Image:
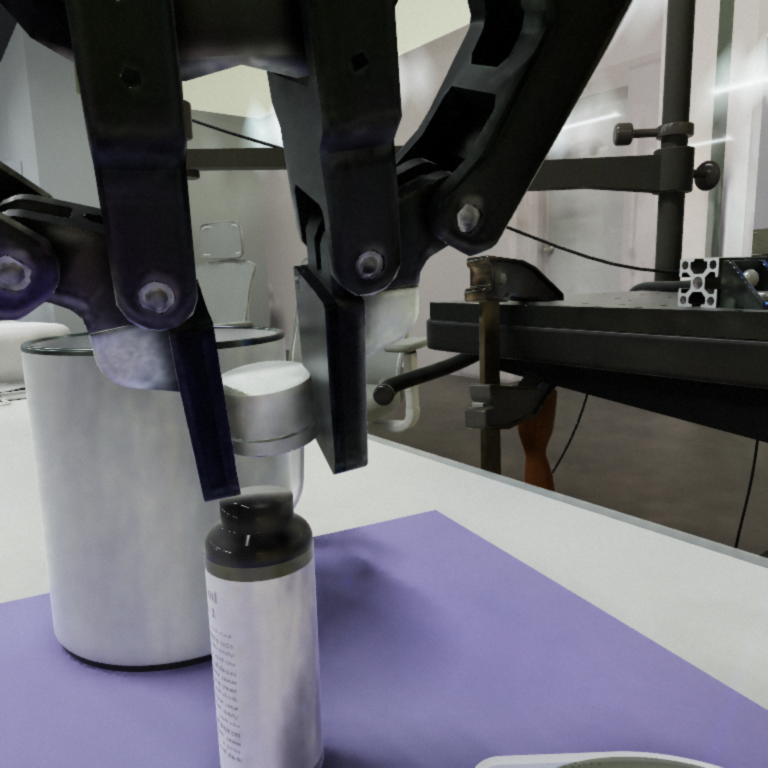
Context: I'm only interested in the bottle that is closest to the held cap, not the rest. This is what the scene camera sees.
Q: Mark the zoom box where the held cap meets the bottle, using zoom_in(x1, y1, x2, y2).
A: zoom_in(150, 340, 390, 580)
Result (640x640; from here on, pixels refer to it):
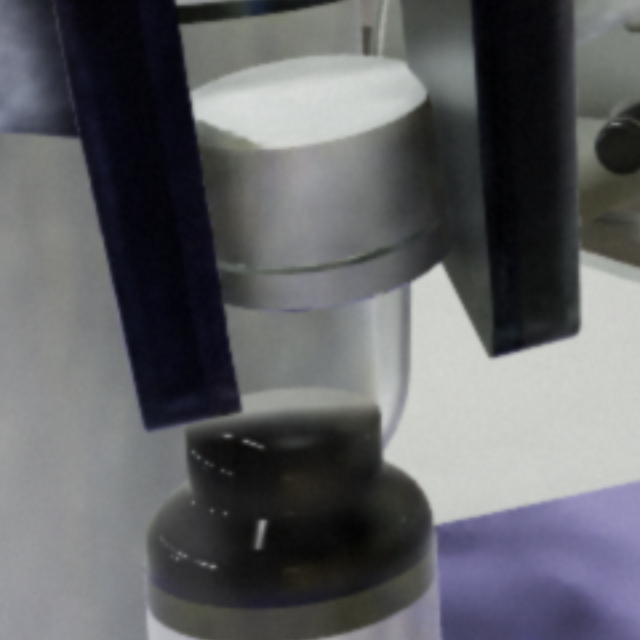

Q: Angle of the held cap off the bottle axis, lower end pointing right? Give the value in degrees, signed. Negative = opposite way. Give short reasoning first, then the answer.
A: Lower end at (325, 251)
10 mm back along its center line: (307, 137)
If it were straight, that would be at (318, 130)
The difference has a component of 12.5 px left
At about 12.8 px/mm, that's 12.5 / 12.8 = 1.0 mm
Its back end leans asin(1.0 / 10) = 6° that way, so its lower end points right
=> 6

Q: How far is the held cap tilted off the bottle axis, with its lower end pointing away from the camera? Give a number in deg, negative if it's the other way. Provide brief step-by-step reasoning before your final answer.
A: If it were straight, the held cap would be seen about 76° from end-on
It's seen about 66° from end-on
Its back end leans 76 - 66 = 10° towards the camera, so its lower end points away from the camera
=> 10

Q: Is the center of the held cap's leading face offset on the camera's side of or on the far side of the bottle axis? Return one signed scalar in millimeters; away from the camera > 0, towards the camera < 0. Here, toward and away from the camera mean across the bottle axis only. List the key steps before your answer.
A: Lower end at (325, 251), bottle at (284, 418)
Gap along the axis ≈ 14.5 mm
Pushed straight on, it lands at (334, 423)
Its miss has a component of 8.7 px towards the camera
Scale that way ≈ 4.03 px/mm
Offset = 8.7 / 4.03 = 2.2 mm
=> -2.2

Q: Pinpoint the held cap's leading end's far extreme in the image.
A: (318, 201)

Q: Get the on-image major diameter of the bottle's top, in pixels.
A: 197

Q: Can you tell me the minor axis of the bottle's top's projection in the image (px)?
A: 64

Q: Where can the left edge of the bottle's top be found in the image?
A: (184, 427)

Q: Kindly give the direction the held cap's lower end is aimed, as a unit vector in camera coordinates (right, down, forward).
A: [0.08, 0.93, 0.36]
